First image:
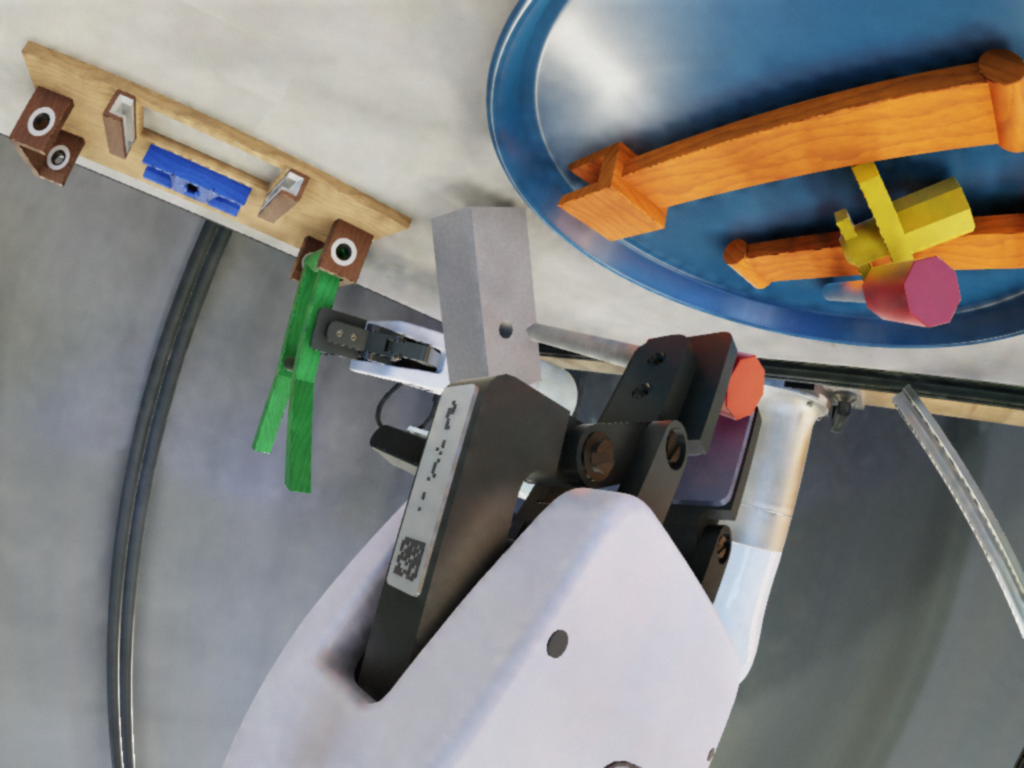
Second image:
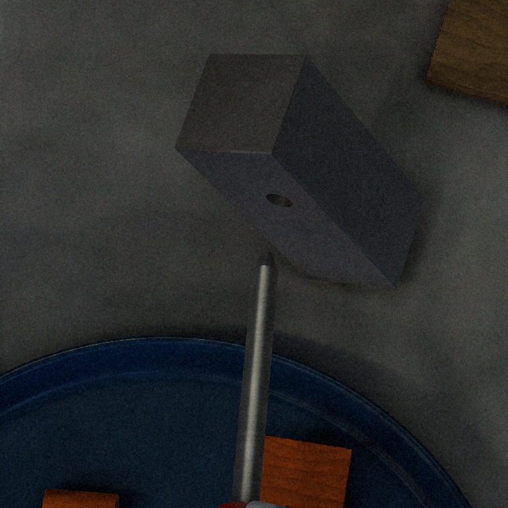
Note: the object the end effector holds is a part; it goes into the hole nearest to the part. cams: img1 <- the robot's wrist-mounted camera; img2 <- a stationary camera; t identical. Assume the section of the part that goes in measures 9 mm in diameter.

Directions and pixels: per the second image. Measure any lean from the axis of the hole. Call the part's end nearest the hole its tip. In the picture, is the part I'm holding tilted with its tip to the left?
Yes
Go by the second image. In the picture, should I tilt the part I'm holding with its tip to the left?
No
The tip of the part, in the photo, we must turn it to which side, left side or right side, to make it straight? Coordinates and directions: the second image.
right
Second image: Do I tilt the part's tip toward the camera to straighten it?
Yes.
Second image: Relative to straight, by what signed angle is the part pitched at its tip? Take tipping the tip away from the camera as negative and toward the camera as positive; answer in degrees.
-12.4°
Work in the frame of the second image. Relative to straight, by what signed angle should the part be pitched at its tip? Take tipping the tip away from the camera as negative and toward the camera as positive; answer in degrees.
+12.4°
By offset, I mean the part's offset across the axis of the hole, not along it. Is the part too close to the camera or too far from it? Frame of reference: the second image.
Too close
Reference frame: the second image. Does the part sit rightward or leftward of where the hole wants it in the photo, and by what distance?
Rightward, 1.9 mm
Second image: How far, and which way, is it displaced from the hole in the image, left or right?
1.9 mm right
